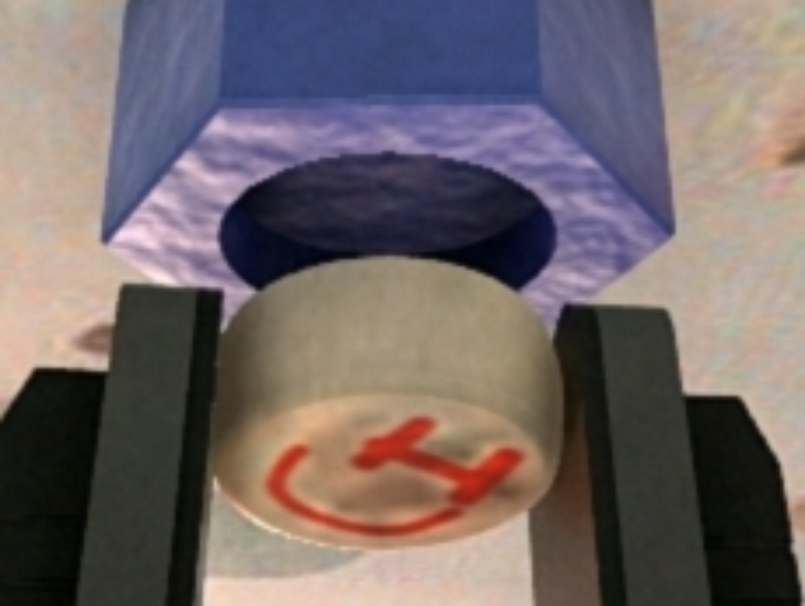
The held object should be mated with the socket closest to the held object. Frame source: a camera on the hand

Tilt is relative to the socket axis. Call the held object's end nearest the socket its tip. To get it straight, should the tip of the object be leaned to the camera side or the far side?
Lean it 6.3° to the camera side.
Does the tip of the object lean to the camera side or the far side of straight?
It leans to the far side, by 6.3°.
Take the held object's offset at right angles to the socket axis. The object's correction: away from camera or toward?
Away from the camera.
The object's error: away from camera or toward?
Toward the camera.
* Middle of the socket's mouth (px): (388, 242)
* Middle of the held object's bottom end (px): (385, 346)
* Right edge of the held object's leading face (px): (552, 344)
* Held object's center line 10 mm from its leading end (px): (386, 475)
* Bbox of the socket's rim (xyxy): [219, 152, 557, 320]
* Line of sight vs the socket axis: 60.5 degrees
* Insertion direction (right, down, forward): [-0.01, -0.81, 0.58]
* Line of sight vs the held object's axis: 57.3 degrees
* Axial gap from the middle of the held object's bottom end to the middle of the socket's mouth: 11 mm
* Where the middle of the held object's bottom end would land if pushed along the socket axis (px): (385, 212)
